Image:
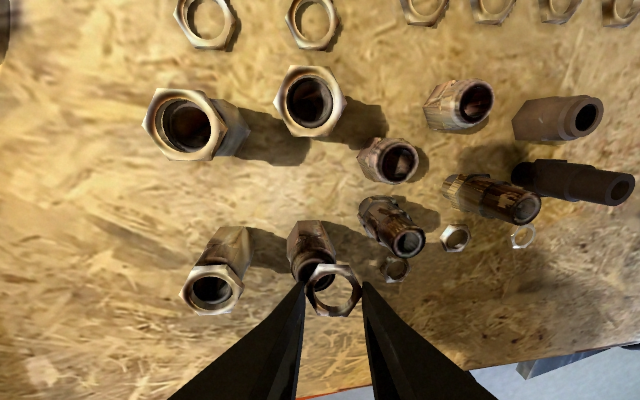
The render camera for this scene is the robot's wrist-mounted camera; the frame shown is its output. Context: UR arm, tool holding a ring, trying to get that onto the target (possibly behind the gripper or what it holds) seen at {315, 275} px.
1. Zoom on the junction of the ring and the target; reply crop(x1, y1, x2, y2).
crop(270, 210, 410, 350)
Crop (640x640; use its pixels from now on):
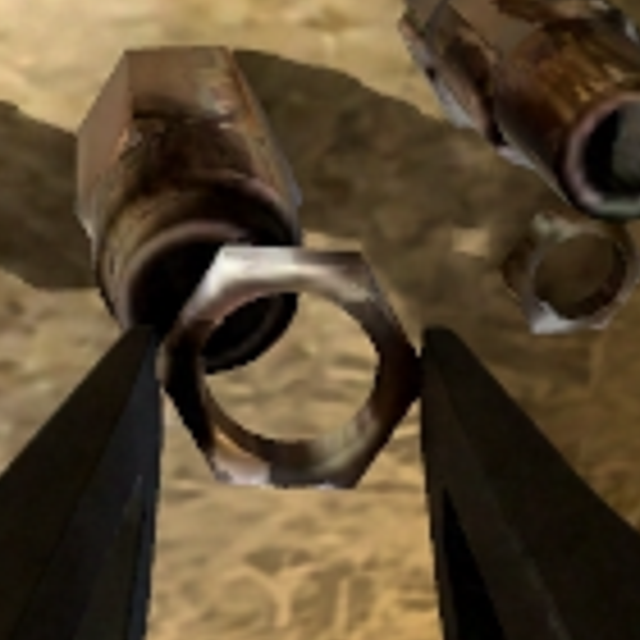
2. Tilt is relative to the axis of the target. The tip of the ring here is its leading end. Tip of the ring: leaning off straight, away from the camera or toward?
Away
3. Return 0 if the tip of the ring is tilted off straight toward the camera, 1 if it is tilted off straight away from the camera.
1
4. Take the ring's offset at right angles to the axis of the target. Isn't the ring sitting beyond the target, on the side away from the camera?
Yes
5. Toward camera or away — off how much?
5.6 mm away from the camera.
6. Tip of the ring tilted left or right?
Right
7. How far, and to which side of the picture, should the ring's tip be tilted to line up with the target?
9° to the left
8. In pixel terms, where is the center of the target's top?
(208, 297)
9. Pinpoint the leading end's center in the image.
(289, 358)
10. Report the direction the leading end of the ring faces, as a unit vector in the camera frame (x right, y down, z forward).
[0.06, -0.12, 0.99]
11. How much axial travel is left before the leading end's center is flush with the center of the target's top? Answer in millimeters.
6.3 mm
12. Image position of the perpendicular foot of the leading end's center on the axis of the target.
(215, 334)
